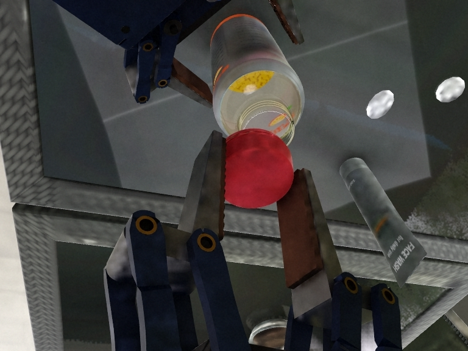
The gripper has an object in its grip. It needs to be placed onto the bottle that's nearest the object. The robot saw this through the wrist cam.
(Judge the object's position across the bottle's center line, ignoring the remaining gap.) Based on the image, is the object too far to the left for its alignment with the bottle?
Yes

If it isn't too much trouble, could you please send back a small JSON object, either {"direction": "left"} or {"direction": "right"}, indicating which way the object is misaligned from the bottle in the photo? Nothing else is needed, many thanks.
{"direction": "left"}

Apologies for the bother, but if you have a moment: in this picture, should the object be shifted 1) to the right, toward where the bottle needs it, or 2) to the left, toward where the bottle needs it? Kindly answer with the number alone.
1
